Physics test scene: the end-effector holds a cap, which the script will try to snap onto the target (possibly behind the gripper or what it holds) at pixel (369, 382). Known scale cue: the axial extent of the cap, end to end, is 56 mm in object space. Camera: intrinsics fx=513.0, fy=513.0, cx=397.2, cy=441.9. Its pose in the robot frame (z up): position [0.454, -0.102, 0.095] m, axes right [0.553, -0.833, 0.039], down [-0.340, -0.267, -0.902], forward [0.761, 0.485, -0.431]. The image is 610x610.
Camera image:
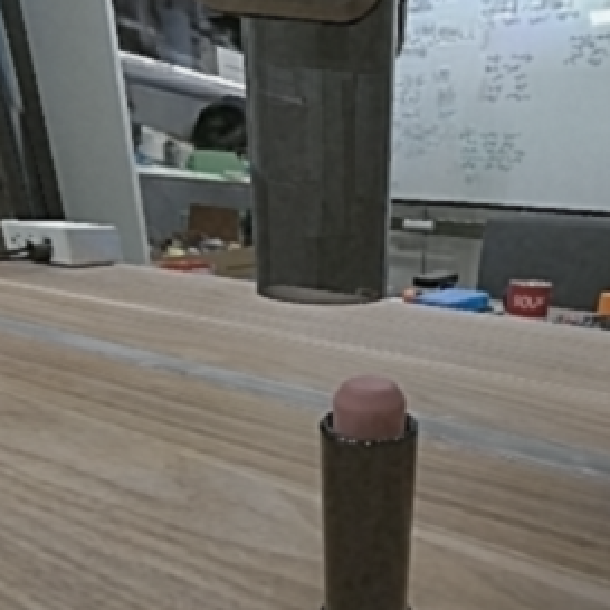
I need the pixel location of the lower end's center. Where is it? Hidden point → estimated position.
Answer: (322, 293)
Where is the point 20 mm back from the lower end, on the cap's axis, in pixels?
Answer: (321, 133)
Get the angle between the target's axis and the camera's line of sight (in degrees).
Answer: 71.1
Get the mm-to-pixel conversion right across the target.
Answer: 6.4
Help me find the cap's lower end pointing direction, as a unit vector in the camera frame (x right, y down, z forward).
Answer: [-0.05, 0.91, 0.42]
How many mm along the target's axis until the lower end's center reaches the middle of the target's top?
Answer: 13.0 mm
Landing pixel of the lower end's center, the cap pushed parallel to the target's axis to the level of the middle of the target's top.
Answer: (324, 379)
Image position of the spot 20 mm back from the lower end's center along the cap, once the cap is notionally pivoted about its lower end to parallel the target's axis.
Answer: (319, 133)
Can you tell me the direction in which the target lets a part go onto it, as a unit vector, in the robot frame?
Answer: [0.00, 0.00, -1.00]
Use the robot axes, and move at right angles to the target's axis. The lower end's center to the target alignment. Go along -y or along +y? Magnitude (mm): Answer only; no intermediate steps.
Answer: 6.2 mm -y
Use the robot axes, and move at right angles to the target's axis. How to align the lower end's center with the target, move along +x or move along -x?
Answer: +x
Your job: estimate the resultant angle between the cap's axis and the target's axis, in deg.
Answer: 0.9
